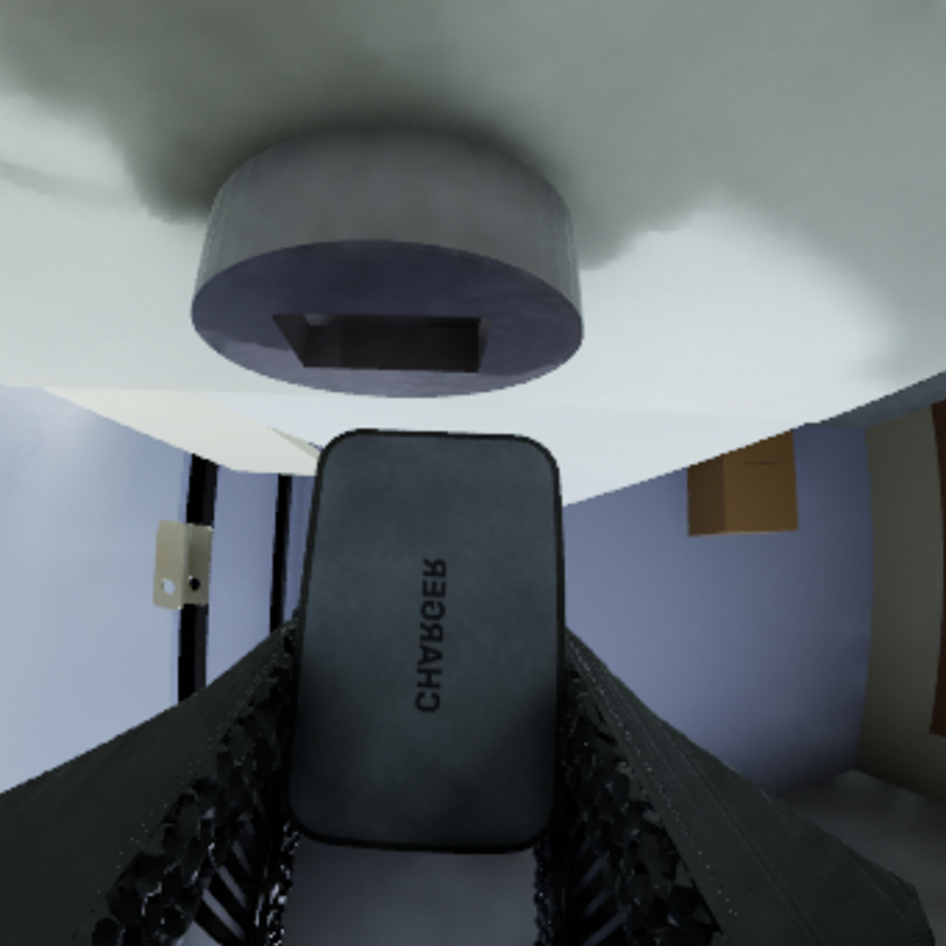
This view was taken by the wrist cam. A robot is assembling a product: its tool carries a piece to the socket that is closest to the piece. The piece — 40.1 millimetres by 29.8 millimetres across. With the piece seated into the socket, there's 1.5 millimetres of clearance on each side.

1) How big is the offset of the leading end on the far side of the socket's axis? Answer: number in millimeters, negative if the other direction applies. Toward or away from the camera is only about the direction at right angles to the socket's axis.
-9.4

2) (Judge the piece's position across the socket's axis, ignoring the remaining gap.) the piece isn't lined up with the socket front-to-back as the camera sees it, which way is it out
forward, toward the camera

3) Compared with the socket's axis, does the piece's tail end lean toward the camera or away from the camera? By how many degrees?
15° toward

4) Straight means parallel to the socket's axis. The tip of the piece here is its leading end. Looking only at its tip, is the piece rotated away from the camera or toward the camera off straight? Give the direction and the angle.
Away from the camera, 15°

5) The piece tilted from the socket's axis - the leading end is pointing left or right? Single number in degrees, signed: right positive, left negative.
+1

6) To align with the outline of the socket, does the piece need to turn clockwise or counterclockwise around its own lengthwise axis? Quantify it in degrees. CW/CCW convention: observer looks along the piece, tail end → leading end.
1° clockwise
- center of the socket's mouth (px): [385, 345]
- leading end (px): [438, 465]
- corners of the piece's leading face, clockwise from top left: [339, 424], [540, 432], [514, 496], [357, 490]
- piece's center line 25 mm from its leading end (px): [432, 596]
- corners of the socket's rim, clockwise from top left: [270, 314], [493, 318], [478, 373], [304, 368]
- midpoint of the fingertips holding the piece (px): [430, 640]
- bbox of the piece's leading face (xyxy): [339, 424, 540, 496]
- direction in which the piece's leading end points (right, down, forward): [0.06, -0.88, 0.47]
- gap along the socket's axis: 27.2 mm
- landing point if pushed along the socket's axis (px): [441, 331]
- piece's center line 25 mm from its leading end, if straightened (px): [432, 598]
